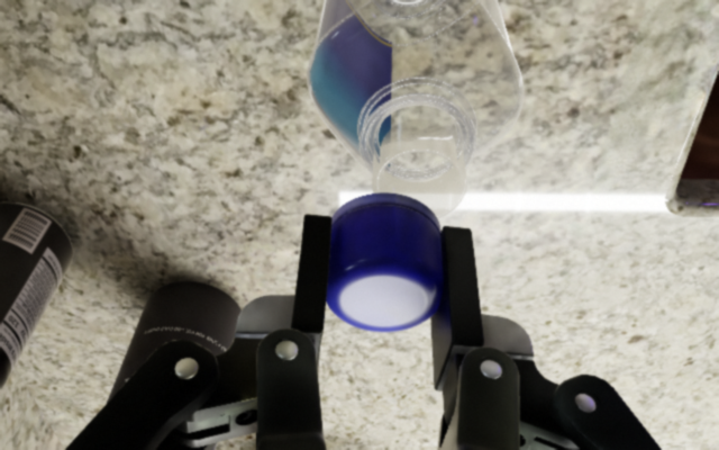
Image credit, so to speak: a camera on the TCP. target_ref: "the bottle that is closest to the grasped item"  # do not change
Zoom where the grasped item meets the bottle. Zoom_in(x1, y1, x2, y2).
zoom_in(260, 130, 520, 390)
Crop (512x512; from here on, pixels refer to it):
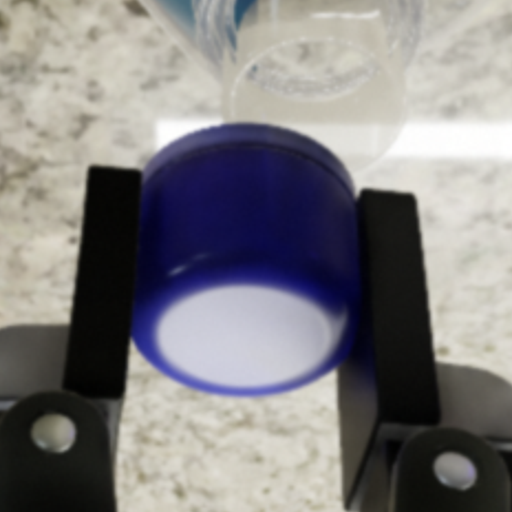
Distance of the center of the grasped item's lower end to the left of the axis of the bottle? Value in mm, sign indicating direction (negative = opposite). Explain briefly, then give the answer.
Leading end at (244, 203), bottle at (314, 109)
Gap along the axis ≈ 6.4 mm
Pushed straight on, it lands at (245, 173)
Its miss has a component of 69.0 px to the left
Scale that way ≈ 7.23 px/mm
Offset = 69.0 / 7.23 = 9.5 mm
Answer: 9.5
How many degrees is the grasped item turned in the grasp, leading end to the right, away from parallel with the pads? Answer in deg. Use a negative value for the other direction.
0
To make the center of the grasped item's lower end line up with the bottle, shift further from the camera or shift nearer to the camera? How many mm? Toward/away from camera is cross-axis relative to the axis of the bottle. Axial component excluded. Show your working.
Leading end at (244, 203), bottle at (314, 109)
Gap along the axis ≈ 6.4 mm
Pushed straight on, it lands at (245, 173)
Its miss has a component of 64.0 px further from the camera
Scale that way ≈ 5.67 px/mm
Offset = 64.0 / 5.67 = 11.3 mm
Answer: 11.3 mm nearer
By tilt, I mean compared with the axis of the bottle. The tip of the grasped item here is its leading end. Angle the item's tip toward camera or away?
away
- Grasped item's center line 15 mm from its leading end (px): (244, 287)
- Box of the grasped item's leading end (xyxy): [133, 120, 356, 276]
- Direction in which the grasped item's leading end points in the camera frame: [0.03, -0.71, 0.70]
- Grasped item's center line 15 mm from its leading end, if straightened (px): (243, 280)
